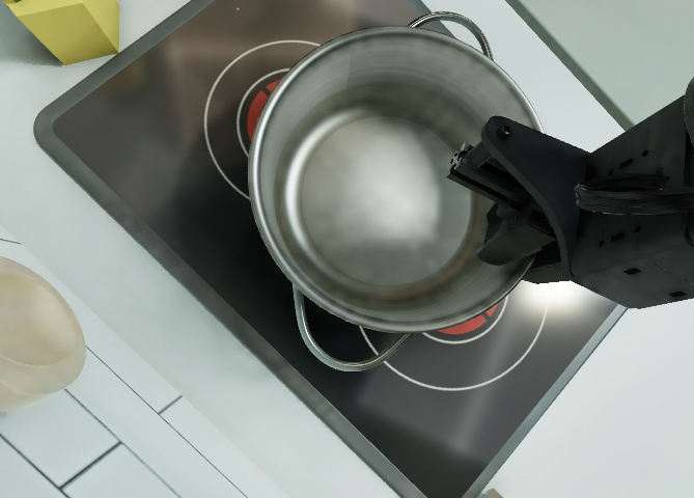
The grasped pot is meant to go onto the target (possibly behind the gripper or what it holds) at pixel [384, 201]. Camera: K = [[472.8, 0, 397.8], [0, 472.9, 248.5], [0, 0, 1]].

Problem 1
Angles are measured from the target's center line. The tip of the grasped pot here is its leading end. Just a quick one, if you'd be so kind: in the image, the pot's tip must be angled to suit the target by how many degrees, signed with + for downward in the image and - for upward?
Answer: +2°
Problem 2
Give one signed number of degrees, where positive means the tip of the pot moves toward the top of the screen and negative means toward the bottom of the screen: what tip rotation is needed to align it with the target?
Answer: -2
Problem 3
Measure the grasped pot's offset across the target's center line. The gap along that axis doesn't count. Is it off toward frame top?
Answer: No
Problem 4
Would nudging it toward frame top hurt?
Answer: No
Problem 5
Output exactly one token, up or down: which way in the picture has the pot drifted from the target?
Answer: down
